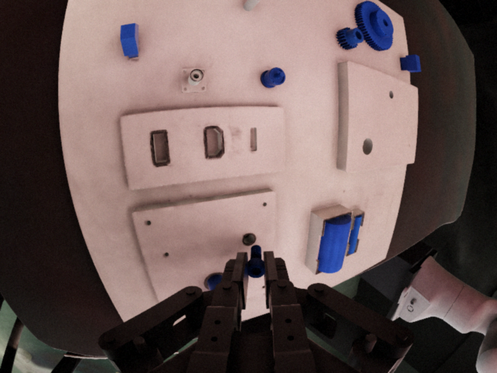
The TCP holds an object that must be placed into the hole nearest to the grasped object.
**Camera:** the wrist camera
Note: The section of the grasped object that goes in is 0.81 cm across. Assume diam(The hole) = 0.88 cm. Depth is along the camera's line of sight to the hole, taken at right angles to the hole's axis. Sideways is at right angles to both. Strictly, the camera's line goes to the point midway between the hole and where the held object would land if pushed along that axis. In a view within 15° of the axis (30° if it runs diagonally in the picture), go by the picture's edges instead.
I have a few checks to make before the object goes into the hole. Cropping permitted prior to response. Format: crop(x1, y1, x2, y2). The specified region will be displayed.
crop(220, 210, 320, 310)
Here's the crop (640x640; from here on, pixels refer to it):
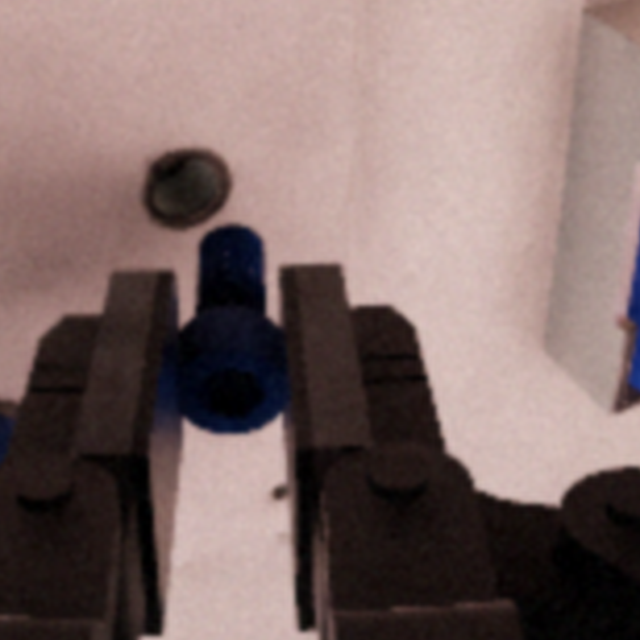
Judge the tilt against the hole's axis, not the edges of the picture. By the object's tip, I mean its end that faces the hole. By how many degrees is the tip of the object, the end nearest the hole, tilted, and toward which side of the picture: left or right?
19.9° to the right
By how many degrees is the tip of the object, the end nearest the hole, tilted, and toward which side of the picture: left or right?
19.9° to the right
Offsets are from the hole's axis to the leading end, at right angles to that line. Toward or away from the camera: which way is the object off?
Away from the camera
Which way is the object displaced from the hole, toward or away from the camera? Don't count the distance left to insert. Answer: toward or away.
away
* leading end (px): (231,248)
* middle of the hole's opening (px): (185,189)
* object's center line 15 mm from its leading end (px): (230,321)
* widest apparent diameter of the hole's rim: 68 px
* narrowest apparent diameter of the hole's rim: 54 px
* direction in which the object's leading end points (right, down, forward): [0.03, -0.31, 0.95]
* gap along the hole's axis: 11.6 mm
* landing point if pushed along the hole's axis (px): (197,203)
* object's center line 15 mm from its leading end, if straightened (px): (281,314)
